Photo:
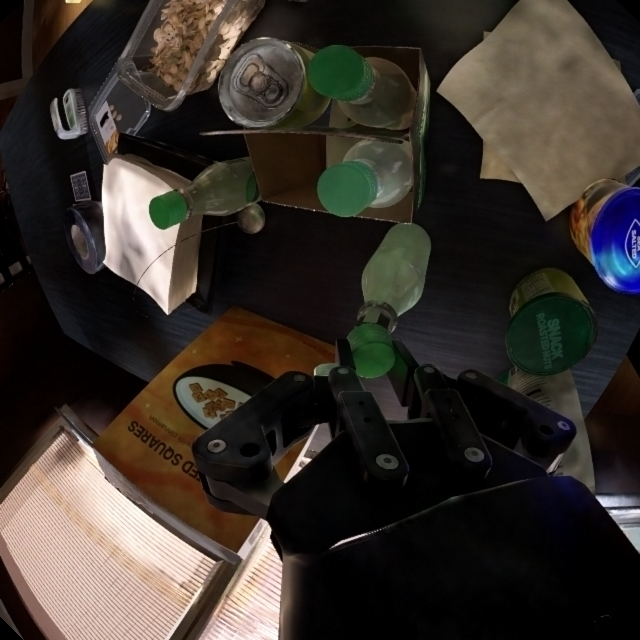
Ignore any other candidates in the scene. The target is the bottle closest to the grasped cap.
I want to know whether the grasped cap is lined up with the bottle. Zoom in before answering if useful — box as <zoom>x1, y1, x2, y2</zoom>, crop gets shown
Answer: <zoom>320, 290, 420, 390</zoom>
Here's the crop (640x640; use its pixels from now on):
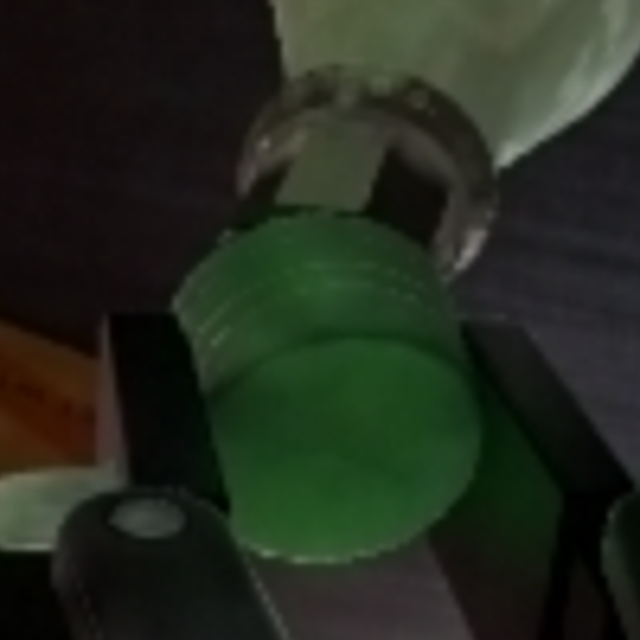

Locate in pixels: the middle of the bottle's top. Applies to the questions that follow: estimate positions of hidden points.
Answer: (319, 294)

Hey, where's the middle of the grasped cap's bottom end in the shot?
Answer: (305, 325)

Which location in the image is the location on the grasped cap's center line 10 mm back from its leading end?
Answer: (323, 394)

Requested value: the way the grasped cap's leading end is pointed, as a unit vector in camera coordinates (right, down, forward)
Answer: [-0.03, -0.53, 0.85]

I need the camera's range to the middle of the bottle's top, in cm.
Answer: 17.6 cm

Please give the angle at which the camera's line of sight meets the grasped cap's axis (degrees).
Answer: 37.2

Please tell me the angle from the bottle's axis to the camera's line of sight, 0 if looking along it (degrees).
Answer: 39.6

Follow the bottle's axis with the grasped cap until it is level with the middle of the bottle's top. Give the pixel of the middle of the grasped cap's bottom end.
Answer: (320, 290)

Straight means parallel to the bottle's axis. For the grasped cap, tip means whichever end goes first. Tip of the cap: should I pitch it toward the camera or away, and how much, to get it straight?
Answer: Toward, 10.0°

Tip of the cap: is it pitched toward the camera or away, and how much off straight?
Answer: Away, 10.0°

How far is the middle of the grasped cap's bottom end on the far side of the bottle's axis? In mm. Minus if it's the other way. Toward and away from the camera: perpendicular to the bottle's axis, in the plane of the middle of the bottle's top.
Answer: -0.4

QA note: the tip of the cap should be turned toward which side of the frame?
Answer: Right
